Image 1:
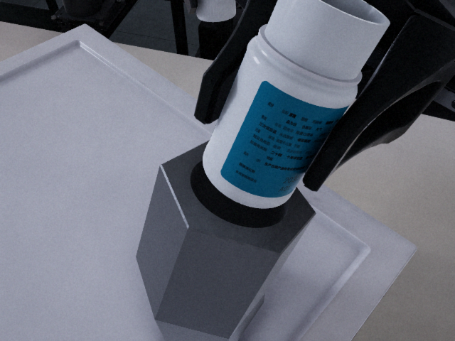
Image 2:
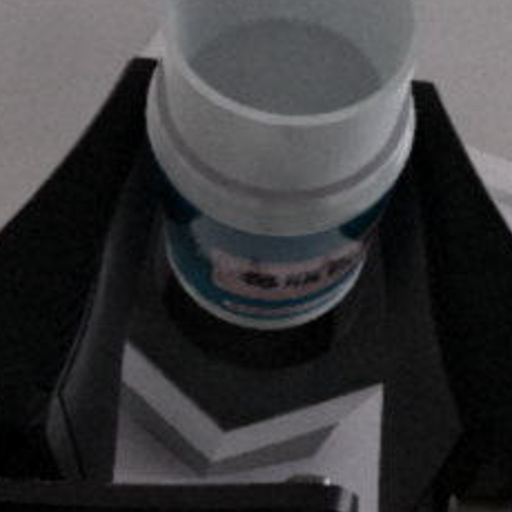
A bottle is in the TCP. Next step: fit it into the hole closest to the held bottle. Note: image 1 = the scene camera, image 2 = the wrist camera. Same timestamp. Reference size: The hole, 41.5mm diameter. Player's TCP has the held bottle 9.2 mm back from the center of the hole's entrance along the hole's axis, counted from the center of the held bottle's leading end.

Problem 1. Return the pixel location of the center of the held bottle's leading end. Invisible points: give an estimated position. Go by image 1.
[246, 174]
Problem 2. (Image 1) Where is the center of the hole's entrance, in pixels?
[240, 188]
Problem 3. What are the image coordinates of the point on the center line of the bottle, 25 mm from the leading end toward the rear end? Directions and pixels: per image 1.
[273, 123]
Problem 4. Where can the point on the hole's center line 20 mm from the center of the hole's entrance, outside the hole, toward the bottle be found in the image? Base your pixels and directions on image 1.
[257, 149]
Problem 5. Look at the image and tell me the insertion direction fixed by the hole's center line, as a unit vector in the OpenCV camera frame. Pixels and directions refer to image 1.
[-0.30, 0.75, 0.58]
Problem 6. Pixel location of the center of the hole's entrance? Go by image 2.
[262, 265]
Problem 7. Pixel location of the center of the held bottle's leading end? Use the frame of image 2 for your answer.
[266, 236]
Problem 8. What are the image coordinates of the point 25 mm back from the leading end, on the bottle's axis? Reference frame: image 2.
[273, 177]
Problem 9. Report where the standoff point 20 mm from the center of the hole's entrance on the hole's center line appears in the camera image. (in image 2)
[274, 227]
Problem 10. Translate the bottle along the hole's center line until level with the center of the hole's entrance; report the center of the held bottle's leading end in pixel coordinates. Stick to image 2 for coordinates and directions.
[261, 253]
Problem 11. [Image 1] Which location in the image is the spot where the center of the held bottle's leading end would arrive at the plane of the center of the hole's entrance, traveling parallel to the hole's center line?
[238, 192]
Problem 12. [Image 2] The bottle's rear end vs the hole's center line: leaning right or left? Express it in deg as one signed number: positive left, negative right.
3
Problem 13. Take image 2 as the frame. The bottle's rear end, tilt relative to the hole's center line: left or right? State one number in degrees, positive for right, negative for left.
-3
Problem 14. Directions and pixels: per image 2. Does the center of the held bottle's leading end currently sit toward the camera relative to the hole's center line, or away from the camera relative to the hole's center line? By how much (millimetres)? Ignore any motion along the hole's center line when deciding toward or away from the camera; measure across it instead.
2.3 mm away
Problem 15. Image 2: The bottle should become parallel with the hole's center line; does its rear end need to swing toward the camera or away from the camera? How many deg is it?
1 degree toward
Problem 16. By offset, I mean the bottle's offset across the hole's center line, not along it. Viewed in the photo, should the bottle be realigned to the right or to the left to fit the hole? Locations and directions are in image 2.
Right
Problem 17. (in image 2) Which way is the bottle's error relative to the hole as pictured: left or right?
Left
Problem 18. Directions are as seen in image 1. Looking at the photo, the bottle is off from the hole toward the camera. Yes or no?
Yes
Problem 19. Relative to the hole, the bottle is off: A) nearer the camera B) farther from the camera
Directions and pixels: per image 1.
A
